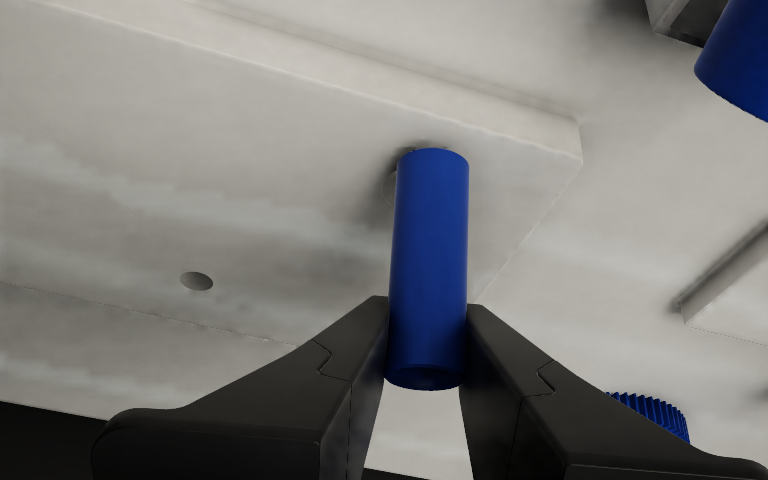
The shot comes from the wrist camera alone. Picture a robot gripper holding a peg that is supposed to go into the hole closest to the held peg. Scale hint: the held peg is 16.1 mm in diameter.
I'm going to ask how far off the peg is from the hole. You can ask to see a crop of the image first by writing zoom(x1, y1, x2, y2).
zoom(250, 0, 690, 440)
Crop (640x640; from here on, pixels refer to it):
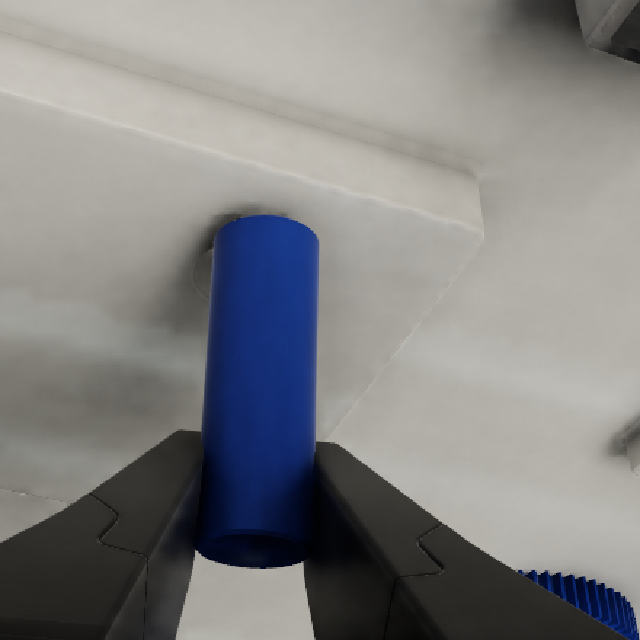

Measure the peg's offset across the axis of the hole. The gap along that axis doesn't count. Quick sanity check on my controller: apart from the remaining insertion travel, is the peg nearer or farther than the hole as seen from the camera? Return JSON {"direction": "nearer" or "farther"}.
{"direction": "nearer"}

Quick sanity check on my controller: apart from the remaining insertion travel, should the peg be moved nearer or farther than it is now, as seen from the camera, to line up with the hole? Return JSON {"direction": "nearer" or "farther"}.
{"direction": "farther"}

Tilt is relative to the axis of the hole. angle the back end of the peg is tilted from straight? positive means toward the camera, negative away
-11°

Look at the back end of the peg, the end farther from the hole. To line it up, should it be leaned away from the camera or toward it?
Toward it

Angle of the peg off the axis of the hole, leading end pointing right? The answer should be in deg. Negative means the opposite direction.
1

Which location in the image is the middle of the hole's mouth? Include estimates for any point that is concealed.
(245, 277)

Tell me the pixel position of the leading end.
(266, 241)

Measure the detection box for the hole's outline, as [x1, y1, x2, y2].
[193, 241, 297, 310]

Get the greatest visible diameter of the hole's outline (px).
105

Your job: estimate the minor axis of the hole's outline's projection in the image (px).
69

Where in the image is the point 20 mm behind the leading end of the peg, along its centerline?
(261, 358)

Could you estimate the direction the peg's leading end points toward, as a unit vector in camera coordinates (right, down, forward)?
[0.06, -0.89, 0.45]

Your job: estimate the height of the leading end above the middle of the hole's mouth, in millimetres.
2.3

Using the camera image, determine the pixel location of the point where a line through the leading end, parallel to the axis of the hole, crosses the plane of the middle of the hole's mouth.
(266, 230)

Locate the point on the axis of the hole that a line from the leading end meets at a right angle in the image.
(244, 288)

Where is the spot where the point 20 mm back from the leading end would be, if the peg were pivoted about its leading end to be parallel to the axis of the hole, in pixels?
(264, 344)

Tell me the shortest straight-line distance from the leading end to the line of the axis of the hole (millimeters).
11.4
